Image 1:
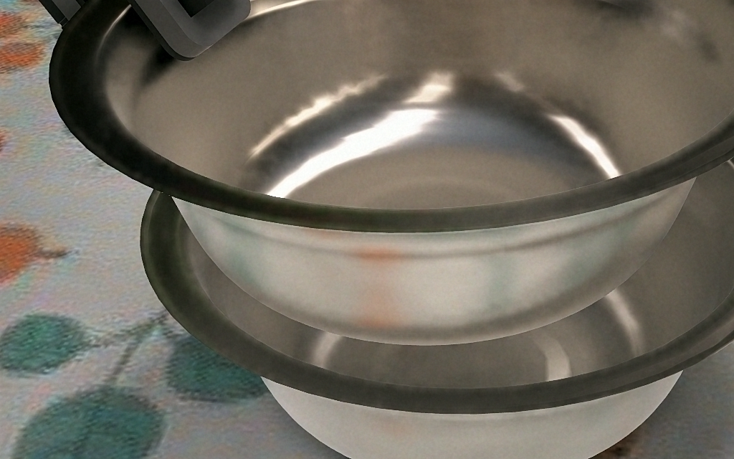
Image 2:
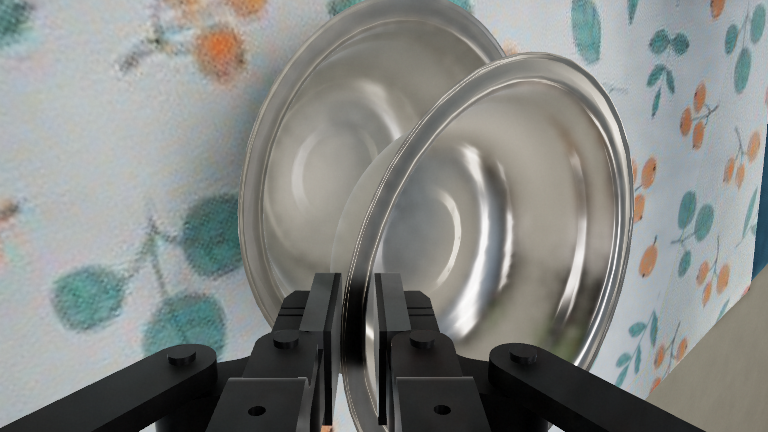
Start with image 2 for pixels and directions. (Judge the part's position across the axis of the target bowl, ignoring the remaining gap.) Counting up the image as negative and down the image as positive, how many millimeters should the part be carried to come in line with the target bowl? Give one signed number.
-16.5 mm
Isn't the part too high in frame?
No
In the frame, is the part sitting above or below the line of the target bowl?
Below
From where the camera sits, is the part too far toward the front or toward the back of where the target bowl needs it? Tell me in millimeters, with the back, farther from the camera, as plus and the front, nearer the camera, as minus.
+7.3 mm
